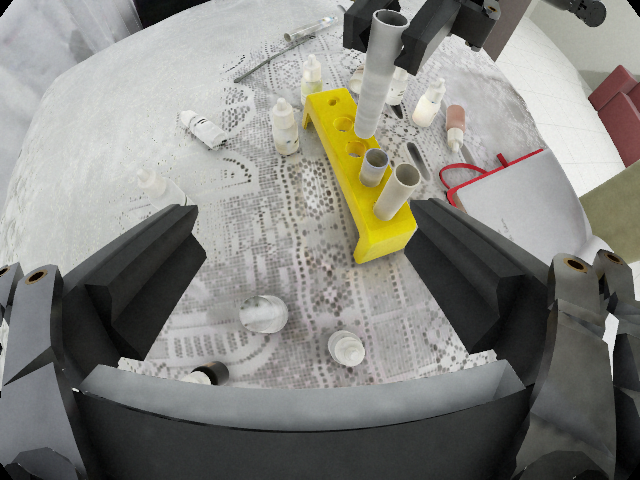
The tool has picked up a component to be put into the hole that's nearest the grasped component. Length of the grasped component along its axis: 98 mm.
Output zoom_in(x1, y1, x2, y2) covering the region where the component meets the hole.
zoom_in(300, 70, 410, 180)
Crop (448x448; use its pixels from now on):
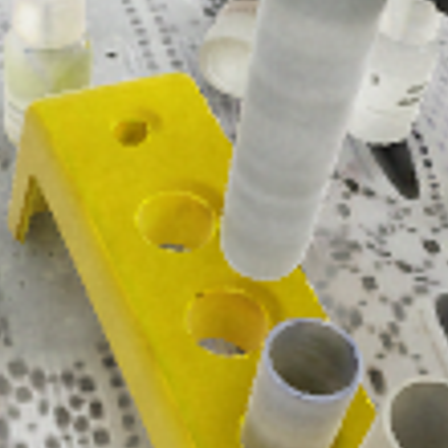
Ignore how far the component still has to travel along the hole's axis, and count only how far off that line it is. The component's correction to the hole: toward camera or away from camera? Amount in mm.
Toward camera, 1.9 mm.
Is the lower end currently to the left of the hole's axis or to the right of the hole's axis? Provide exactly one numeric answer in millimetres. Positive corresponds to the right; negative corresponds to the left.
2.7
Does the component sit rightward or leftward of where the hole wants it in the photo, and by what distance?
Rightward, 2.7 mm
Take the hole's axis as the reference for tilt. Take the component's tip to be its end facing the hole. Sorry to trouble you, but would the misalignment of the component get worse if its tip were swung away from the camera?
Yes
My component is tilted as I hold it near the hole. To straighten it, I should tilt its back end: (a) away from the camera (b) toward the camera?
a
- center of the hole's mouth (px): (227, 321)
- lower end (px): (259, 255)
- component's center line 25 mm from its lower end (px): (281, 169)
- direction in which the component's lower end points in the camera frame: [0.00, 0.21, 0.98]
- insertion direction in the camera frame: [-0.02, 0.27, 0.96]
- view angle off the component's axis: 36°
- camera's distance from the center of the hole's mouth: 21.6 cm
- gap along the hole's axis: 19.7 mm
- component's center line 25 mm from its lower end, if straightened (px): (283, 162)
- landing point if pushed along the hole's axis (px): (242, 317)
